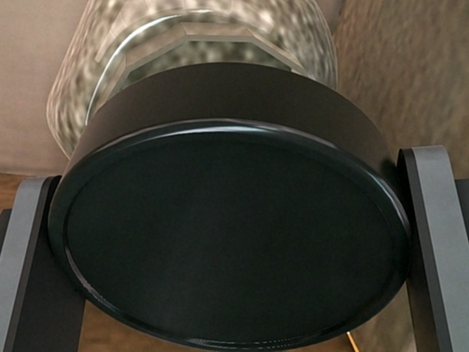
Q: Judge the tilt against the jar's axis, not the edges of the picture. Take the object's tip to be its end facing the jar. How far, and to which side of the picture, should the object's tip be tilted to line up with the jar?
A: 17° to the left
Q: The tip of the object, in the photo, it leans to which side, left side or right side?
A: right
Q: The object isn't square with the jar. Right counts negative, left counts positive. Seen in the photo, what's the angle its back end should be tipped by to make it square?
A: -17°
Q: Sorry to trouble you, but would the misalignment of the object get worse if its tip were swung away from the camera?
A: No
